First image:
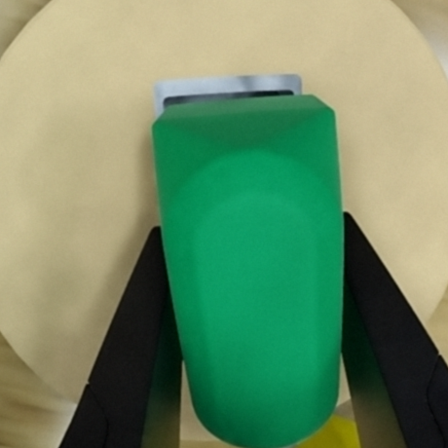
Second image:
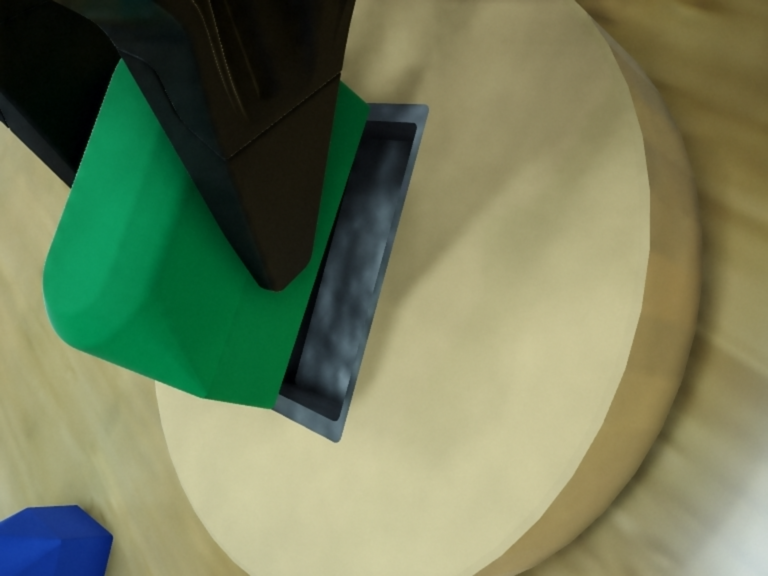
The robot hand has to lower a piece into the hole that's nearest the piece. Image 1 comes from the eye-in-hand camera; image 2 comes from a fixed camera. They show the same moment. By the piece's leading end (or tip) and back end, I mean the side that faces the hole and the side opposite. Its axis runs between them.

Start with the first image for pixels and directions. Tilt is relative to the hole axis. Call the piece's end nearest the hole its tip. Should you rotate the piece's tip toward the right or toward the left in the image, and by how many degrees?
Toward the left, 9.4°
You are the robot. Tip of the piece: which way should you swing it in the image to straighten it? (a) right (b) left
b
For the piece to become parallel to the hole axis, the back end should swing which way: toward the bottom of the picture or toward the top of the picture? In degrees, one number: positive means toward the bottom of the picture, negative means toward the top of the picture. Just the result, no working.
-7.0
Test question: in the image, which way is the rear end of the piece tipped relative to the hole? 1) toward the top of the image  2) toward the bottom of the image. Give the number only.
2
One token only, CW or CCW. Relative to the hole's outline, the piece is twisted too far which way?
CCW
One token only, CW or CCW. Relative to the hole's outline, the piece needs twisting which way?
CW
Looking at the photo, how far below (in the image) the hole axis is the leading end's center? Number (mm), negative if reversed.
0.3
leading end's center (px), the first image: (251, 239)
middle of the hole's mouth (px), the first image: (236, 219)
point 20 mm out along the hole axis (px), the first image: (252, 241)
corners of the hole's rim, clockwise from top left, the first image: (162, 97), (294, 89), (299, 322), (185, 338)
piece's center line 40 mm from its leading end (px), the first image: (262, 346)
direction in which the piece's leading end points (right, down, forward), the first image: [-0.05, -0.42, 0.91]
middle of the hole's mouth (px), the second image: (326, 260)
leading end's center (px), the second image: (265, 241)
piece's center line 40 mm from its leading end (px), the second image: (109, 168)
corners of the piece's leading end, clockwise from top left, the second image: (259, 97), (372, 104), (273, 411), (167, 369)
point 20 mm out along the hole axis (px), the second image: (257, 240)
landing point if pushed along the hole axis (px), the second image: (326, 258)
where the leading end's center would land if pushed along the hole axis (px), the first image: (238, 220)
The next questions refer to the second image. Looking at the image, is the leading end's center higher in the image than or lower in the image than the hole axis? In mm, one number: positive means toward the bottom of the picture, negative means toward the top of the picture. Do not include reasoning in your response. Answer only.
-0.3
